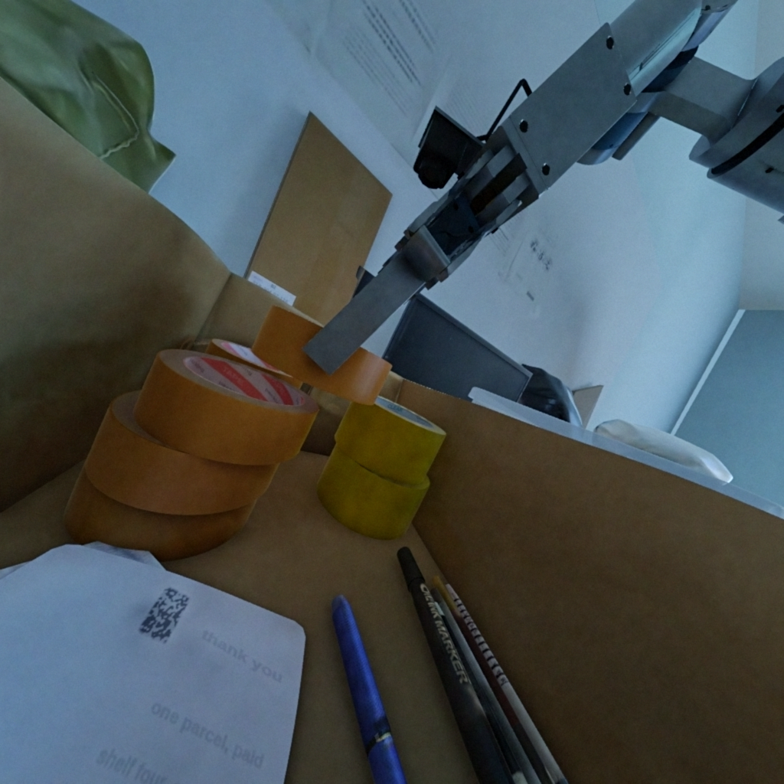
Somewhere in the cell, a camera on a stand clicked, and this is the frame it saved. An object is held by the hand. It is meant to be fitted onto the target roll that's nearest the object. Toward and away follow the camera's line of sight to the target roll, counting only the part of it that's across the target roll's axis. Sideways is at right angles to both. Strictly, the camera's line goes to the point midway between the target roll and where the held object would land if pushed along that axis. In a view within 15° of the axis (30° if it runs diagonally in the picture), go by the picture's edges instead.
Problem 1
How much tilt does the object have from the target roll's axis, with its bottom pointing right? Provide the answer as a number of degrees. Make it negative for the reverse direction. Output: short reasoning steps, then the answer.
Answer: Bottom at (317, 377)
10 mm back along its center line: (322, 366)
If it were straight, that would be at (322, 366)
The difference has a component of 0.0 px right
At about 1.28 px/mm, that's 0.0 / 1.28 = 0.0 mm
Its tail end leans asin(0.0 / 10) = 0° that way
Final answer: 0
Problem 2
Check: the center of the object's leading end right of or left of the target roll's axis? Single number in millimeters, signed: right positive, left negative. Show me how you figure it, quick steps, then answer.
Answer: Bottom at (317, 377), target roll at (251, 381)
Gap along the axis ≈ 18.8 mm
Pushed straight on, it lands at (307, 398)
Its miss has a component of 58.0 px right
Scale that way ≈ 1.42 px/mm
Offset = 58.0 / 1.42 = 40.8 mm
Final answer: +40.8
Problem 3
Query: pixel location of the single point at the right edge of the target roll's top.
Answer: (319, 407)
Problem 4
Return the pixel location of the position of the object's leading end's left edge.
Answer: (252, 349)
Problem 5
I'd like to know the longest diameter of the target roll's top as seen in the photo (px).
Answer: 172
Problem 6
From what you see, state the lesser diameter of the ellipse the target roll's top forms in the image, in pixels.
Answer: 36
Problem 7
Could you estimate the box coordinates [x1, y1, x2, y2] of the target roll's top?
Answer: [156, 348, 319, 414]
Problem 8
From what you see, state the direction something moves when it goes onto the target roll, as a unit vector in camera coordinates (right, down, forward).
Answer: [-0.44, 0.90, 0.06]
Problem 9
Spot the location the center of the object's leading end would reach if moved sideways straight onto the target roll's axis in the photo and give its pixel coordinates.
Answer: (262, 357)
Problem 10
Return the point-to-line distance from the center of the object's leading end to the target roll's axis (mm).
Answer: 43.0
